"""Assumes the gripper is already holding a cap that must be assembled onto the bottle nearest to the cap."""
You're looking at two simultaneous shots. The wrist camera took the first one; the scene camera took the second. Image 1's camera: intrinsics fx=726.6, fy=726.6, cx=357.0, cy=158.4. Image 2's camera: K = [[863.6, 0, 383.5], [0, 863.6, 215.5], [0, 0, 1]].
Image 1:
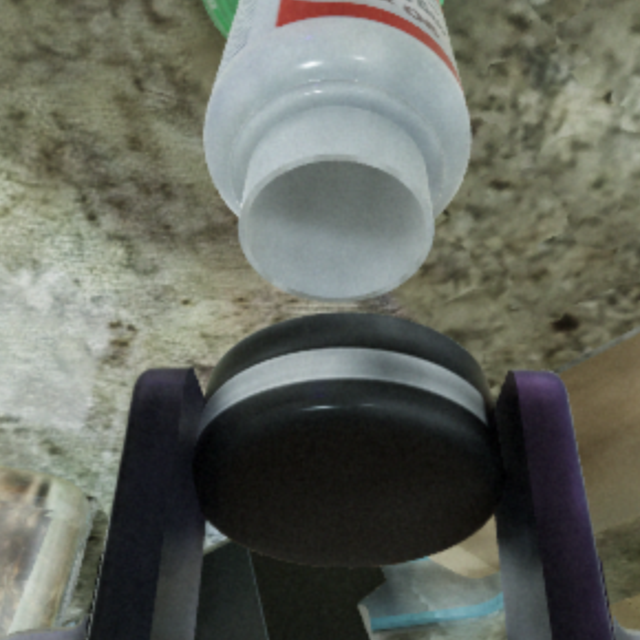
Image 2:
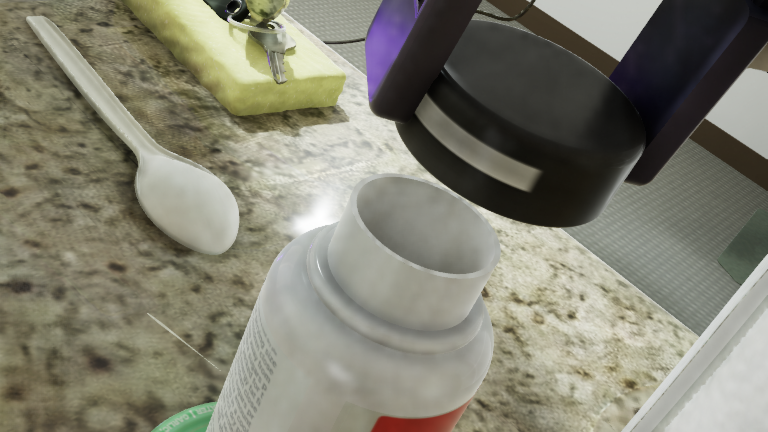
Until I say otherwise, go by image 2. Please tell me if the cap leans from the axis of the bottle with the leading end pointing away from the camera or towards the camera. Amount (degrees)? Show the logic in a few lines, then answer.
Leading end at (501, 150)
10 mm back along its center line: (526, 103)
If it were straight, that would be at (527, 101)
The difference has a component of 1.1 px towards the camera
At about 2.27 px/mm, that's 1.1 / 2.27 = 0.5 mm
Its tail end leans asin(0.5 / 10) = 3° that way, so its leading end points away from the camera
So: 3° away
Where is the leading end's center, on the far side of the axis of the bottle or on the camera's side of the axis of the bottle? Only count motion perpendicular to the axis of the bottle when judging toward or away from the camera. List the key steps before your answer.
Image 2: leading end at (501, 150), bottle at (427, 222)
Image 1: leading end at (348, 402), bottle at (336, 234)
Let g be the gap along the axis, d the offset away from image 2's camera, and s the offset to the right in image 2
s ≈ 5.9 mm
In image 2 it looks 16.8 mm out along the axis: 0.85 g + 0.52 d - 0.01 s = 16.8
In image 1 it looks 23.7 mm out along the axis: 0.66 g - 0.69 d + 0.31 s = 23.7
Solving: g = 24.7 mm, d = -8.0 mm
So: Camera's side
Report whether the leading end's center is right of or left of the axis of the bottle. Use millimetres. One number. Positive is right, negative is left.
5.9
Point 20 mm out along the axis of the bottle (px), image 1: (335, 329)
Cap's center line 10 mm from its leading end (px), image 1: (347, 469)
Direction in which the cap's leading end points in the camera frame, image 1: [0.00, -0.61, 0.79]
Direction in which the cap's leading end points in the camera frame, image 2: [-0.35, 0.74, 0.57]
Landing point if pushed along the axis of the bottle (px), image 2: (443, 257)
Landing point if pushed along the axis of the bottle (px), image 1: (347, 278)
